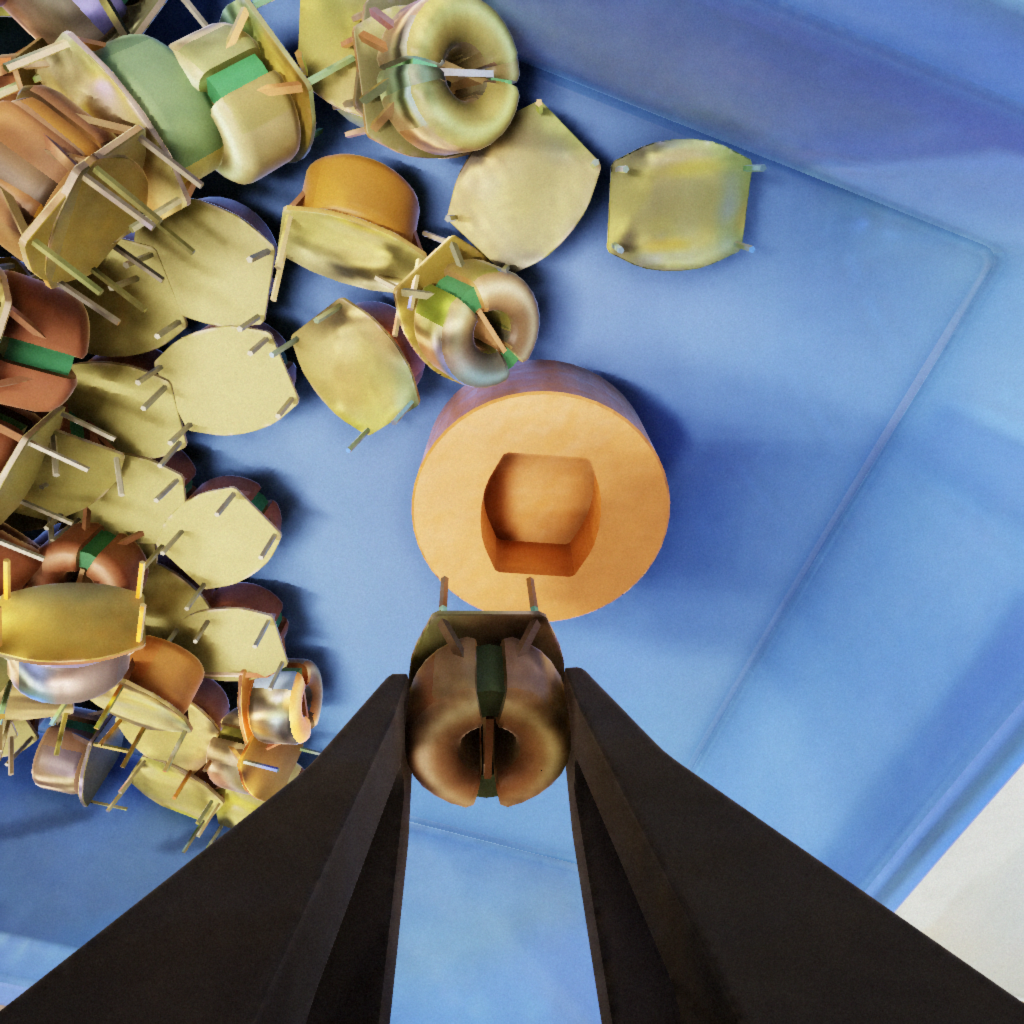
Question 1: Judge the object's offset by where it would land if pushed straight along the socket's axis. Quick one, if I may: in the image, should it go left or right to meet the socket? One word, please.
right
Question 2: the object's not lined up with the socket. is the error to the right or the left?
to the left
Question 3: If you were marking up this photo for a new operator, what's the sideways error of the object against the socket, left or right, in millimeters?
Left, 12.2 mm
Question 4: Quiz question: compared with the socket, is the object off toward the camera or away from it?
Away from it
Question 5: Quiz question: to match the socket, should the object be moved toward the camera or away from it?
Toward it
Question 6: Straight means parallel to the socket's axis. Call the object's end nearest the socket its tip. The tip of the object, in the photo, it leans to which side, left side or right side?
left
